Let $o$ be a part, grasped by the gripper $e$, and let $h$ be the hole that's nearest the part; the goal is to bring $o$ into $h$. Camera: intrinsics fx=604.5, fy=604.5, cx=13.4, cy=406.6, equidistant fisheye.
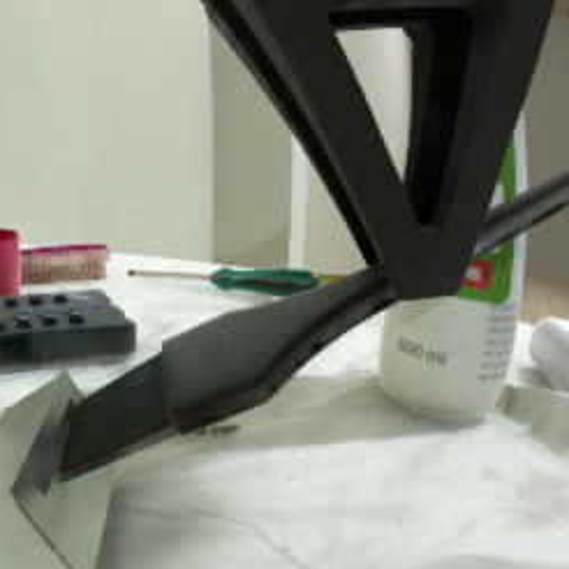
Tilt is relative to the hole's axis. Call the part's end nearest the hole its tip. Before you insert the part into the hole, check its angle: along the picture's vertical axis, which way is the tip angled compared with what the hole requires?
Up

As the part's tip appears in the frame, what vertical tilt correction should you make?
Tip tilted down

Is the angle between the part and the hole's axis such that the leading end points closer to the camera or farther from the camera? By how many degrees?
Closer, 5°

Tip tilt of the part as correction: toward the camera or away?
As correction, the tip should be tilted 5° away from the camera.
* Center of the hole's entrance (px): x=60, y=442
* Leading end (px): x=67, y=438
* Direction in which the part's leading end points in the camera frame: [-0.83, 0.42, 0.37]
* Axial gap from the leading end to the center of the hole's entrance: 2.0 mm
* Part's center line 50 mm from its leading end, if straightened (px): x=250, y=331
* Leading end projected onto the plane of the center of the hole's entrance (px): x=60, y=442
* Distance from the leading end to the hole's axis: 0.2 mm
